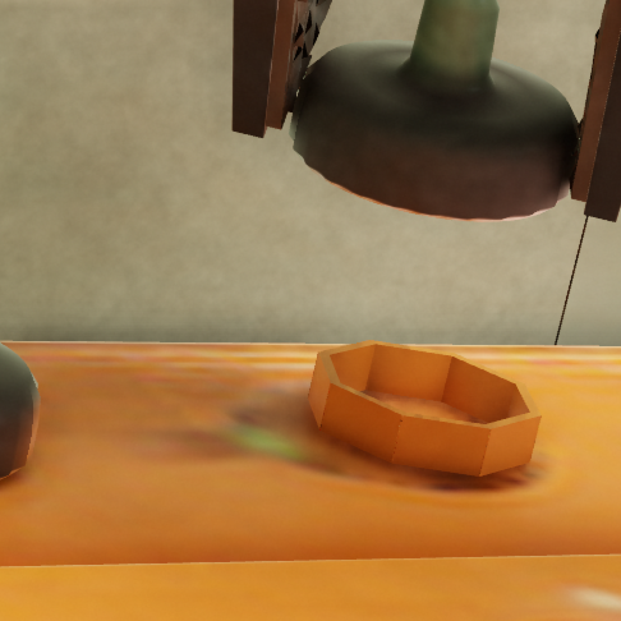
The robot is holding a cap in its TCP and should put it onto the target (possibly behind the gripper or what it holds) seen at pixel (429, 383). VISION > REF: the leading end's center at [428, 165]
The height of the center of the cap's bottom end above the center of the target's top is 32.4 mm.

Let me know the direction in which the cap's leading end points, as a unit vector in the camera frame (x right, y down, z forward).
[-0.15, 0.88, 0.45]
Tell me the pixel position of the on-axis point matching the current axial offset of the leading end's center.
[484, 149]
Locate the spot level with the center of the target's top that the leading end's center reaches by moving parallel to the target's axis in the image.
[372, 404]
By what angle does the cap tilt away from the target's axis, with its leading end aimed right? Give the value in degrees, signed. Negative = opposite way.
1
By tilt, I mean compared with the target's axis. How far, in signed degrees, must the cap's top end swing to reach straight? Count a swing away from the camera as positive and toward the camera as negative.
+6°
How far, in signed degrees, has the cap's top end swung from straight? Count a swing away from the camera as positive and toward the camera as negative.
-6°
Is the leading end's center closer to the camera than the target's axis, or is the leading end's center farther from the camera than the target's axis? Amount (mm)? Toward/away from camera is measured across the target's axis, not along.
13.6 mm closer
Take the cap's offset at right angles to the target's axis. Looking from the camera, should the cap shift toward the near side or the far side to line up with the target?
Far side
